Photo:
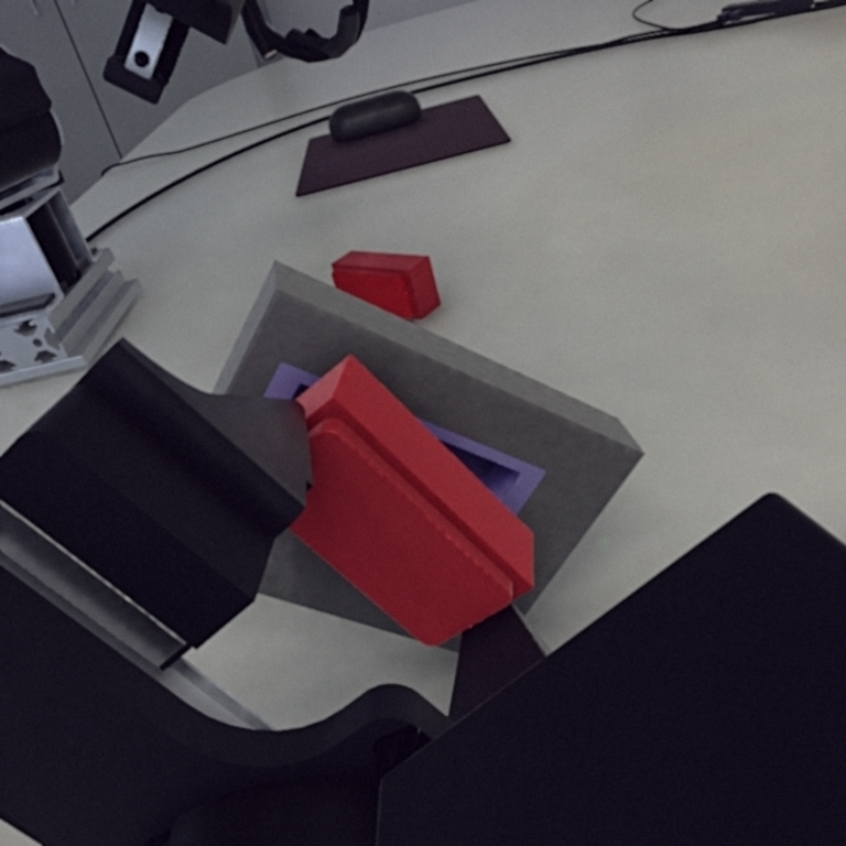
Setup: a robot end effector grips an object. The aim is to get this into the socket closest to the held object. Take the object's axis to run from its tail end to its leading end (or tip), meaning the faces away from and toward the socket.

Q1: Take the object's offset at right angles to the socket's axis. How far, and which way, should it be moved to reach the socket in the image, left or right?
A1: 2.7 mm left

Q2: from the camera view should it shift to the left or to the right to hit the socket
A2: to the left

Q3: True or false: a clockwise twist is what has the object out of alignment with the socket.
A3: True

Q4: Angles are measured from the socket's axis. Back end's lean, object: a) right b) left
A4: b

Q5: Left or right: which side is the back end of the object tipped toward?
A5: Left

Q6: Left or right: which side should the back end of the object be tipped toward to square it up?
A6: Right

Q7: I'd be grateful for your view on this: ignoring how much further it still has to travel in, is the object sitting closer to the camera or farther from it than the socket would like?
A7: closer
